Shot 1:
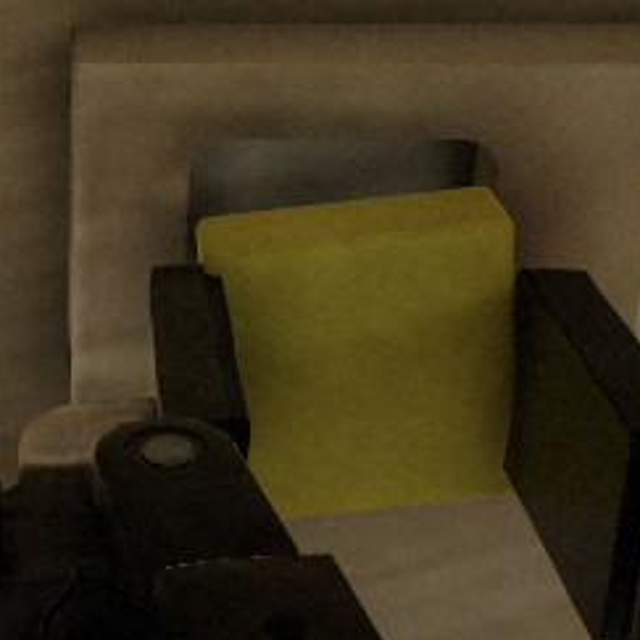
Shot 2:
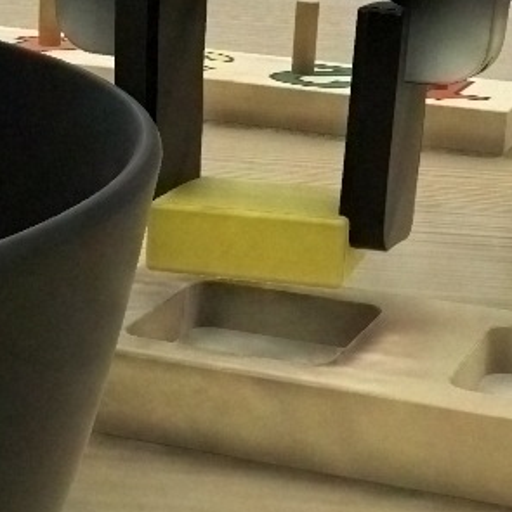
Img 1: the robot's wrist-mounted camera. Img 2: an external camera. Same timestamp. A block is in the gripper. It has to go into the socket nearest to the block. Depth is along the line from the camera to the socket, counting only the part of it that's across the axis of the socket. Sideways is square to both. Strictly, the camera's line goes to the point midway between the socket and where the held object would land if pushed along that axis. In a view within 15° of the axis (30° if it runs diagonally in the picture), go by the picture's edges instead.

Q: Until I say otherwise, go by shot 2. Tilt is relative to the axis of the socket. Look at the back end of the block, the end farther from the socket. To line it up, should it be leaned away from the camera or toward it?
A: Toward it

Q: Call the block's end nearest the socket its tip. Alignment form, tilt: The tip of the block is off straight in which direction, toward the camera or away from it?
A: The tip is off straight by 4.0° toward the camera.

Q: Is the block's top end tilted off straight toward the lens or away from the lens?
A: Away from the lens, 4.0 degrees.
